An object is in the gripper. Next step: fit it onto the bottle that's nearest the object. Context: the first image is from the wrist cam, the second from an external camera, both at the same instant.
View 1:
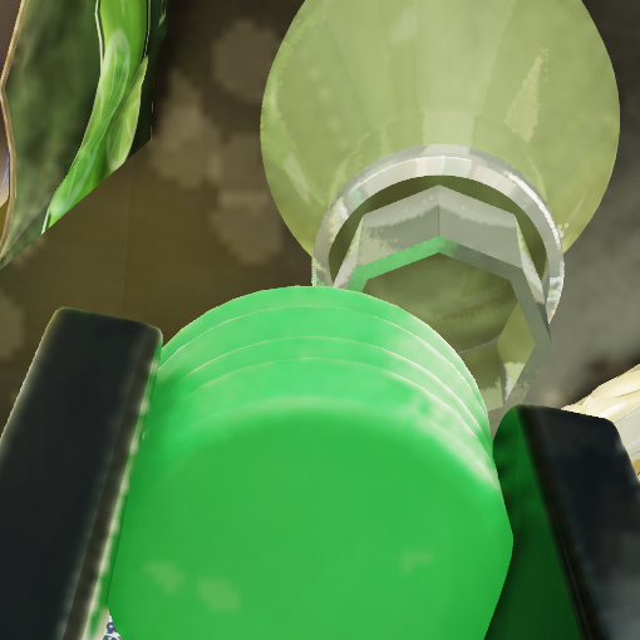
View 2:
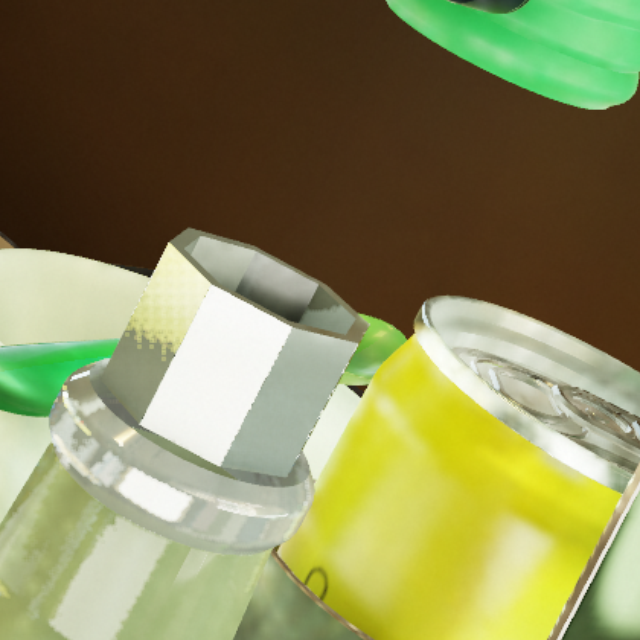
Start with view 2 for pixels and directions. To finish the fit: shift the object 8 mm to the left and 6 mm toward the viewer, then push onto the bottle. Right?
Not yet. Tilt the object's back end 3° to the right and 4° away from the viewer, pivoting on its leading end. Then make that move, and slide it straight on.
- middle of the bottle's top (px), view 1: [436, 343]
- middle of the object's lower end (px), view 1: [306, 442]
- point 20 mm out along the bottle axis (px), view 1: [435, 449]
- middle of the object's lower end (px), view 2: [498, 51]
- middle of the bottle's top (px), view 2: [272, 284]
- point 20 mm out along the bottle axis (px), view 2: [371, 93]
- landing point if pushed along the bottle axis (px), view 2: [359, 310]
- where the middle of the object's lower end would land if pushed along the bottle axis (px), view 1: [333, 293]
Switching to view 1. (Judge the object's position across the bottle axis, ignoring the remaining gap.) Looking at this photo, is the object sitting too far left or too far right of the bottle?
It's sitting too far left.
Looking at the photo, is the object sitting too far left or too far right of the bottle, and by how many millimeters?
Too far left, 10 mm
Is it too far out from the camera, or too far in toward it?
Too far in toward the camera, 4 mm.
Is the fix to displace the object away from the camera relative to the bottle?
Yes
